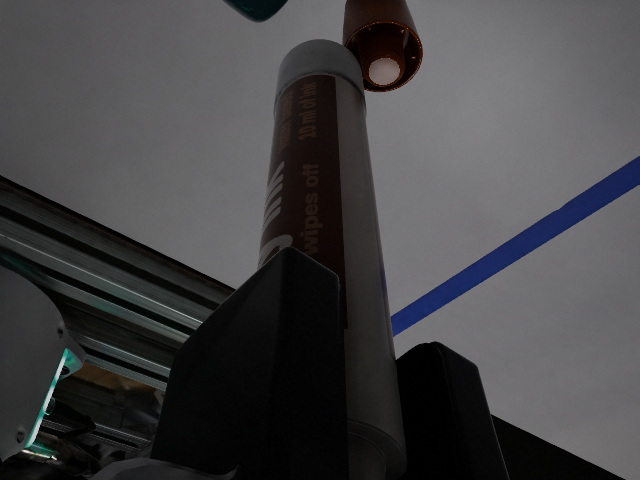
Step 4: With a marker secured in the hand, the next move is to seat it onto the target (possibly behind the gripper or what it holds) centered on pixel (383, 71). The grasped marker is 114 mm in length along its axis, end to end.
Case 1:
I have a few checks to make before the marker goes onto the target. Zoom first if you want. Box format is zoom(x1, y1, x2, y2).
zoom(190, 0, 500, 310)
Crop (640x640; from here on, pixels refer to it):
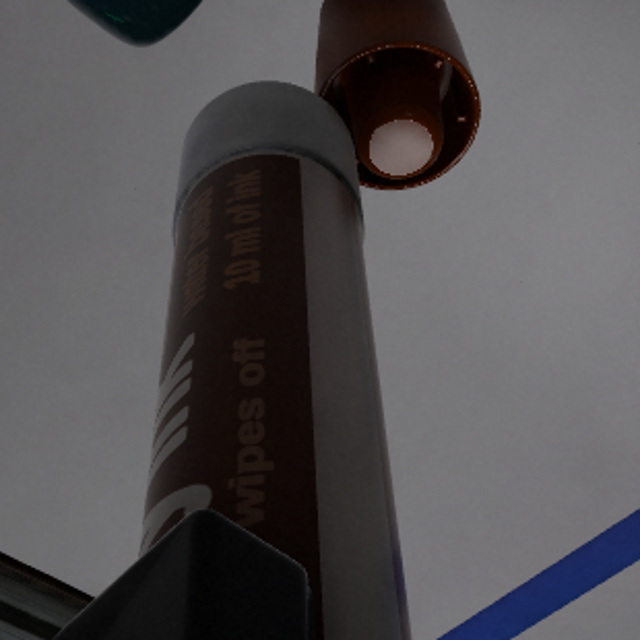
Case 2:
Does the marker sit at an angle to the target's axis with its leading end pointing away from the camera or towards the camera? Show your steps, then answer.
If it were straight, the marker would be seen about 33° from end-on
It's seen about 24° from end-on
Its rear end leans 33 - 24 = 9° towards the camera, so its leading end points away from the camera
Final answer: away
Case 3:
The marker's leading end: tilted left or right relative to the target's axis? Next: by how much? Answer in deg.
1° left
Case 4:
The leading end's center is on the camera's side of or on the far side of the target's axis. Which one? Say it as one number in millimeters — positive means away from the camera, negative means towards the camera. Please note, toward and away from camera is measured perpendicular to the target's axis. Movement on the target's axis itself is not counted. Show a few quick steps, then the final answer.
Leading end at (268, 164), target at (400, 148)
Gap along the axis ≈ 3.3 mm
Pushed straight on, it lands at (268, 147)
Its miss has a component of 12.0 px towards the camera
Scale that way ≈ 8.37 px/mm
Offset = 12.0 / 8.37 = 1.4 mm
Final answer: -1.4
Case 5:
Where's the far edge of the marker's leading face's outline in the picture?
(276, 243)
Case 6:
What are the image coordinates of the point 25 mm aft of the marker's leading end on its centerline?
(268, 283)
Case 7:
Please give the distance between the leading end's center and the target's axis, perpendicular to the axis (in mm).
13.8
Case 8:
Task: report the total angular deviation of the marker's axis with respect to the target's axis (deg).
9
